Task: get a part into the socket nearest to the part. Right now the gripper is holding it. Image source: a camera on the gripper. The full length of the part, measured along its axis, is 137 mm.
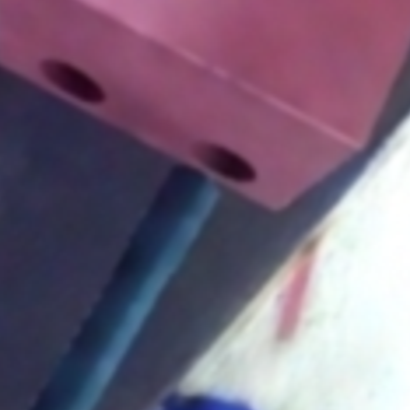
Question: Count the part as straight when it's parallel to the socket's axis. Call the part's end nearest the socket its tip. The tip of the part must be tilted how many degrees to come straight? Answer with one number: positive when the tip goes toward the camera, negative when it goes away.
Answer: +4.9°

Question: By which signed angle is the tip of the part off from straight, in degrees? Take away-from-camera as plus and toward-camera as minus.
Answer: +4.9°

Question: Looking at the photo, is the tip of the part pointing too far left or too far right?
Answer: It's pointing too far right.

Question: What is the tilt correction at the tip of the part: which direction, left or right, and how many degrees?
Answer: Left, 3.1°

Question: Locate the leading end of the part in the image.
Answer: (197, 177)

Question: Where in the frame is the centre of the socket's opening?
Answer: (221, 161)

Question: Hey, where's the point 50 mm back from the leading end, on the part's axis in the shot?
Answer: (71, 390)

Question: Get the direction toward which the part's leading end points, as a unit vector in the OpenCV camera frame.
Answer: [0.50, -0.79, 0.35]

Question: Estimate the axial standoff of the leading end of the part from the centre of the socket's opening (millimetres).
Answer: 5.4 mm

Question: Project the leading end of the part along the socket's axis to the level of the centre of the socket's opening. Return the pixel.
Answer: (208, 155)

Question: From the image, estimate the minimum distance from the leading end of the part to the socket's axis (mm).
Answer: 3.0 mm
